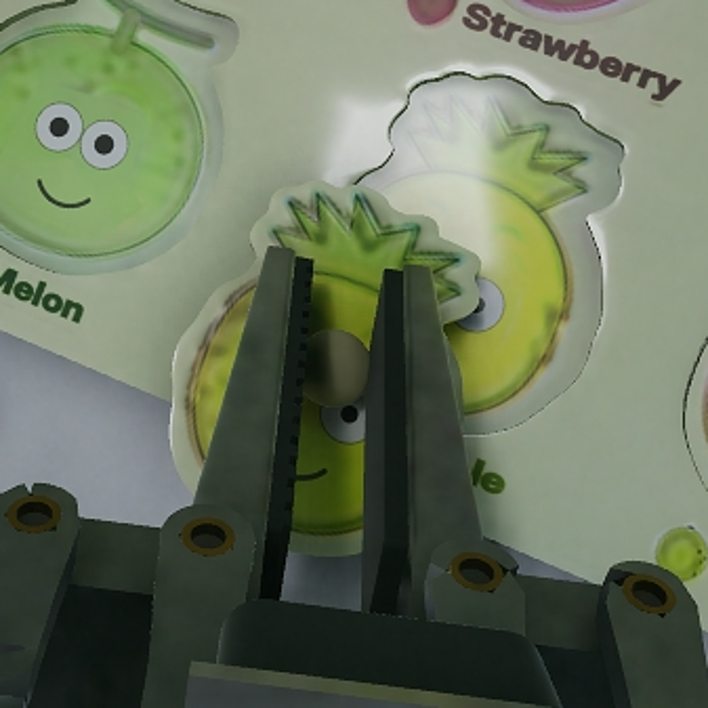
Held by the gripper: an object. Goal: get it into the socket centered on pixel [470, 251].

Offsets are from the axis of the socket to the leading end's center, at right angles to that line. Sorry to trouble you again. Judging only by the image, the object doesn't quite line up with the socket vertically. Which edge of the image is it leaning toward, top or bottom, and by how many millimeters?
Bottom, 20 mm

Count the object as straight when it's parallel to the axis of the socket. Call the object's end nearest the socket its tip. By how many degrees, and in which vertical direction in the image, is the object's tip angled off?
5° down

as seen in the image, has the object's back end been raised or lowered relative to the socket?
it's been raised.

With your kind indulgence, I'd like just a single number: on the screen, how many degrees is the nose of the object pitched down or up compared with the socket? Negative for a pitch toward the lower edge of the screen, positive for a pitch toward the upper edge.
-5°

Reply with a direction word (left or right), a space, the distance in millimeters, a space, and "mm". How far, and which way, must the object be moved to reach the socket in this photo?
right 24 mm

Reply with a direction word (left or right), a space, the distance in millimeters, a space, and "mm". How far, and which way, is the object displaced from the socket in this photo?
left 24 mm

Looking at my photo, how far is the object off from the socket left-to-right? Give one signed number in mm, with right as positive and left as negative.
-24 mm

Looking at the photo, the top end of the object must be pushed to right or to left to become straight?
left
